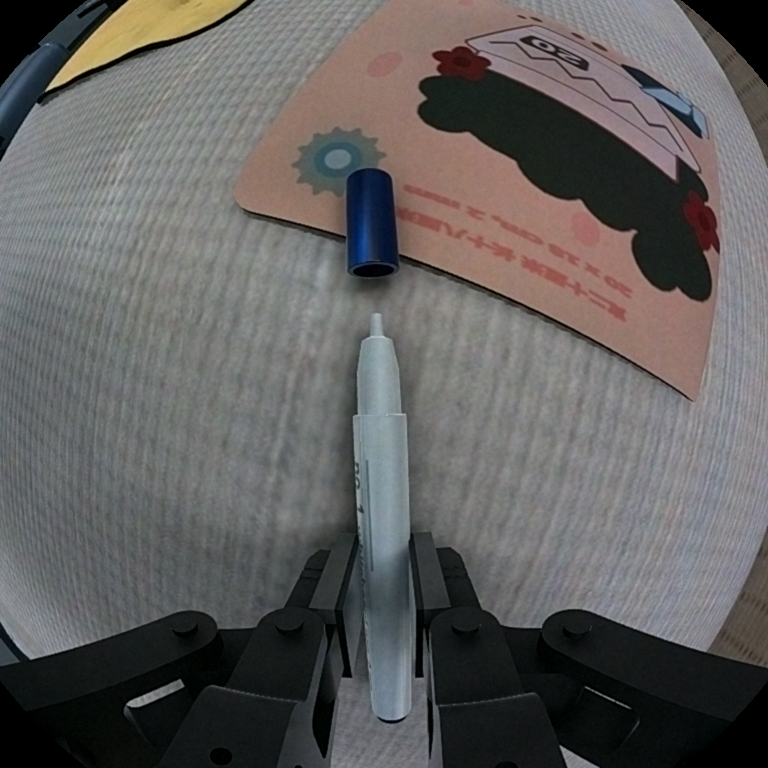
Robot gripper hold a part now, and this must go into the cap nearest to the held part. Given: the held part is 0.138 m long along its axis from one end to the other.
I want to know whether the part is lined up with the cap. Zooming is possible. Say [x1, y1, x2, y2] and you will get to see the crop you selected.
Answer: [280, 250, 490, 460]
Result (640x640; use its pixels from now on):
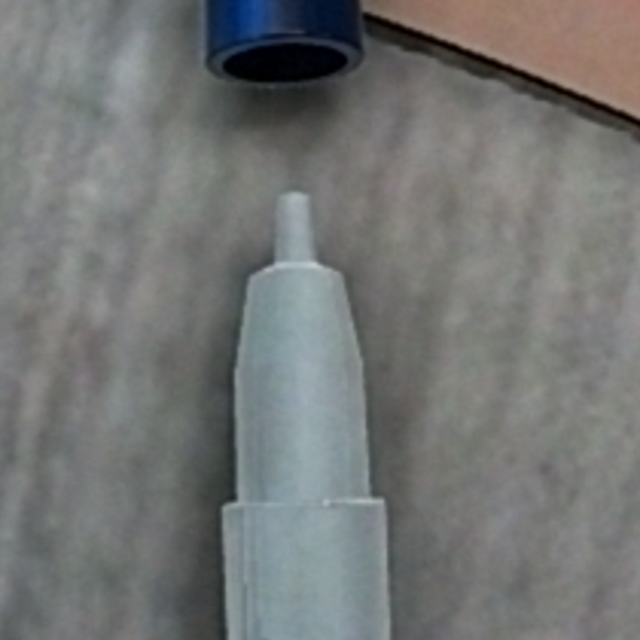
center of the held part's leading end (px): (293, 197)
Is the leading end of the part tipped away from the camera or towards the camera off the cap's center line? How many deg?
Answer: 4.5 deg away
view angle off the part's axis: 74.3 deg
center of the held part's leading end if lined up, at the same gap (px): (292, 202)
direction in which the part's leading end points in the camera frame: [-0.04, -1.00, 0.07]
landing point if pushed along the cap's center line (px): (285, 55)
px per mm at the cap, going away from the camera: 3.4
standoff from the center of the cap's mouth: 13.1 mm
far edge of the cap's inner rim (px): (286, 83)
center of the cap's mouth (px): (285, 64)
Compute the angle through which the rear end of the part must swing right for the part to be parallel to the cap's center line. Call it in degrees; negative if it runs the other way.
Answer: 1.1
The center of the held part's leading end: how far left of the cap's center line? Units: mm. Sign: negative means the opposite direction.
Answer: -0.1
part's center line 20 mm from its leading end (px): (301, 426)
